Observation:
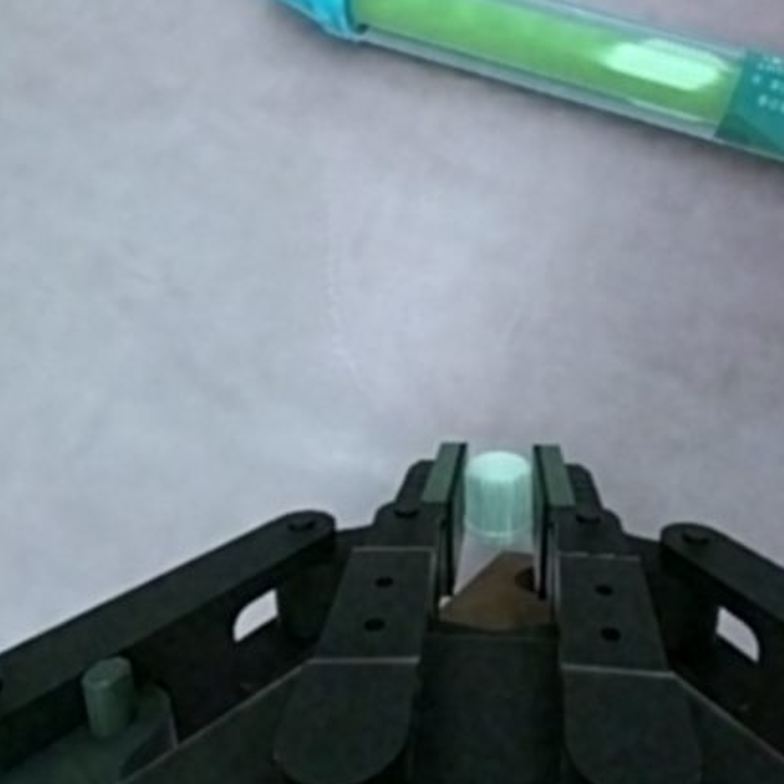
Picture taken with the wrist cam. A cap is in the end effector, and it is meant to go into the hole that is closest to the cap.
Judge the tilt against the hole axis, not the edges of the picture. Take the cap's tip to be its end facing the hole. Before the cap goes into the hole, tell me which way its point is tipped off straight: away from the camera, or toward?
Away

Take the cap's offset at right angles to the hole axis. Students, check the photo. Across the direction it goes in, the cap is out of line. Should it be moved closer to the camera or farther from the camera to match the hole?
Farther

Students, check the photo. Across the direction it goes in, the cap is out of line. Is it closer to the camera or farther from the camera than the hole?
Closer

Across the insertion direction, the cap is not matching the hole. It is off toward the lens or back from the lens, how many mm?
Toward the lens, 3.3 mm.

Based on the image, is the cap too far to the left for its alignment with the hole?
Yes

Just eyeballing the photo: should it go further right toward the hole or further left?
It should go further right.

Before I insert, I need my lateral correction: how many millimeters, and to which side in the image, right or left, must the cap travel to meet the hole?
12.2 mm, right
